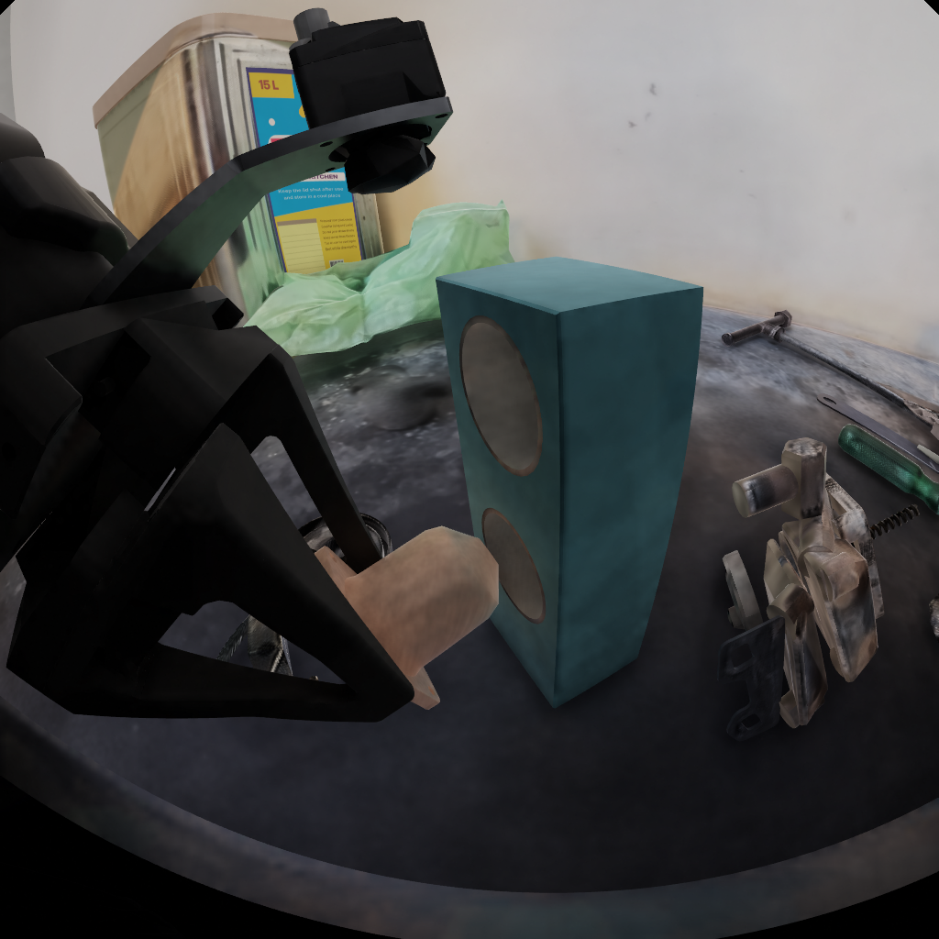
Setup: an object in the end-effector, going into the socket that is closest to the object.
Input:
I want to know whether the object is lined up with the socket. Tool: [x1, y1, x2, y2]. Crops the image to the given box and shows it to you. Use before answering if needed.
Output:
[310, 380, 620, 690]
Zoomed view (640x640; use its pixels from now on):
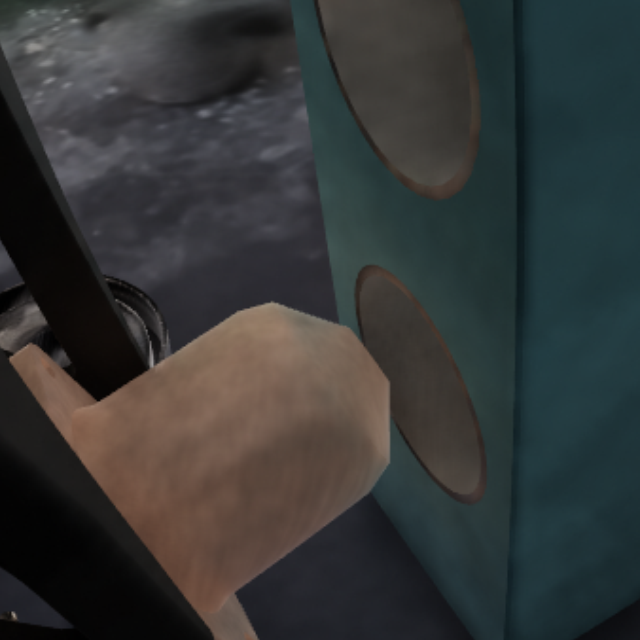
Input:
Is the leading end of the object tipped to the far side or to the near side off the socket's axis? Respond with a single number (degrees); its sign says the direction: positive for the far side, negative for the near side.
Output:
-15
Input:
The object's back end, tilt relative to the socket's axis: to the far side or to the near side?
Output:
Far side
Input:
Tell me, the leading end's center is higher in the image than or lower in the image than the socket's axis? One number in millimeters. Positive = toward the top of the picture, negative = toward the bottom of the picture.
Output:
6.6
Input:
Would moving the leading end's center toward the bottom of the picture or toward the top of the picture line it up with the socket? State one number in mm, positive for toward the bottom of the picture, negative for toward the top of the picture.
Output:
6.6
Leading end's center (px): [369, 355]
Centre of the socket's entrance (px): [415, 386]
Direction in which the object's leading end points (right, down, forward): [0.81, -0.58, 0.10]
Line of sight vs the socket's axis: 72°
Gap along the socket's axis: 4.2 mm
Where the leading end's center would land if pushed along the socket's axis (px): [396, 343]
